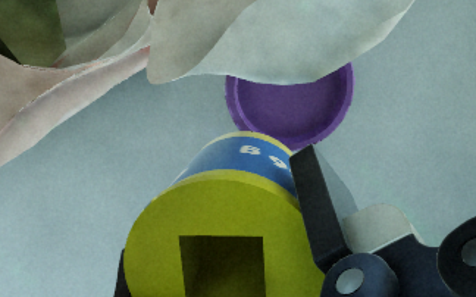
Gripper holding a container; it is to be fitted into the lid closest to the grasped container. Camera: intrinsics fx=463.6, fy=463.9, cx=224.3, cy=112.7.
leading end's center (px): x=245, y=184
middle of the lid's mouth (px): x=291, y=88
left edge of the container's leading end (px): x=188, y=180
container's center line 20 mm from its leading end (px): x=240, y=217
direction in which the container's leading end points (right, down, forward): [0.13, -0.32, 0.94]
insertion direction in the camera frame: [-0.09, -0.24, 0.97]
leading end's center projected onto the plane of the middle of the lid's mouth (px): x=234, y=152
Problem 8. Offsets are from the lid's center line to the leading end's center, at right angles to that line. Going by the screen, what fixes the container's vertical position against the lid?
Bring it higher
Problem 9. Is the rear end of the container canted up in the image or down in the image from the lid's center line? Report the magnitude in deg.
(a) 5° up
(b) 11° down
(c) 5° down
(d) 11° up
c
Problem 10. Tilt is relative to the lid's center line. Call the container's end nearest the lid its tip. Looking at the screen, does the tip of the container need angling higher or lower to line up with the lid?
Lower
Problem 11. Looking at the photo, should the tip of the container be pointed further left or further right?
It should be pointed further left.
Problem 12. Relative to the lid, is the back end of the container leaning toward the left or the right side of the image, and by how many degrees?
Toward the left side, 12 degrees
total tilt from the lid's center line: 13°
